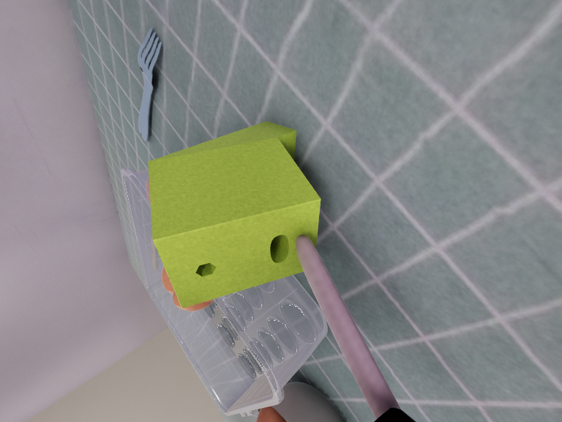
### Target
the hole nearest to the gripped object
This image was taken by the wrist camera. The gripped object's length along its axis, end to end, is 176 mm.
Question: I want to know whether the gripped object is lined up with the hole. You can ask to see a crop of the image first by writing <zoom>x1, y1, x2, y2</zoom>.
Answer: <zoom>270, 190, 450, 370</zoom>
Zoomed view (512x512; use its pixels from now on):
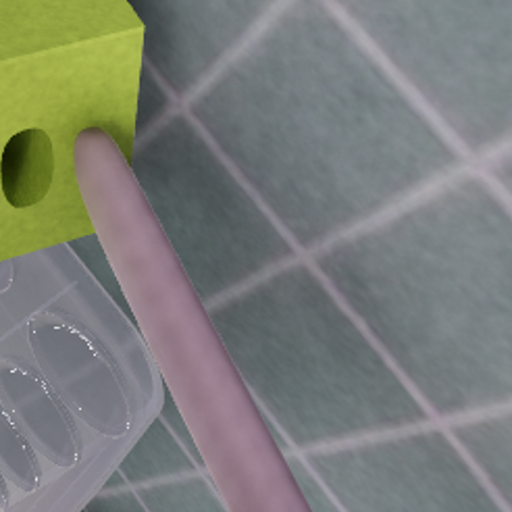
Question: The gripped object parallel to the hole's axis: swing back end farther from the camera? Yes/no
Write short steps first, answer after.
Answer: Leading end at x=84, y=141
50 mm back along its center line: x=229, y=427
If it were straight, that would be at x=242, y=432
The difference has a component of 10.1 px closer to the camera
At about 3.09 px/mm, that's 10.1 / 3.09 = 3.3 mm
Its back end leans asin(3.3 / 50) = 4° that way, so its leading end points farther from the camera
So: yes
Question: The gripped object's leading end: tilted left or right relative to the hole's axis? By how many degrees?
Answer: 1° right
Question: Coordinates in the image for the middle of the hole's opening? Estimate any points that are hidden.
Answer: x=27, y=169
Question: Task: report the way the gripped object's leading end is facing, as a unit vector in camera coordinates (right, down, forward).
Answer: [-0.29, -0.60, 0.75]
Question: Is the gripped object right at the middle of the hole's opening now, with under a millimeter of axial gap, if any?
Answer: yes
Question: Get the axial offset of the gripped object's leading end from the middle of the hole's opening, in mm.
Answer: 0.1
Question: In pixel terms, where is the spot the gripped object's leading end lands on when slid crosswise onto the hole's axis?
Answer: x=27, y=169
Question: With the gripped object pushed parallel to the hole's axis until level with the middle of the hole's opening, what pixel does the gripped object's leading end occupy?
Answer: x=84, y=140
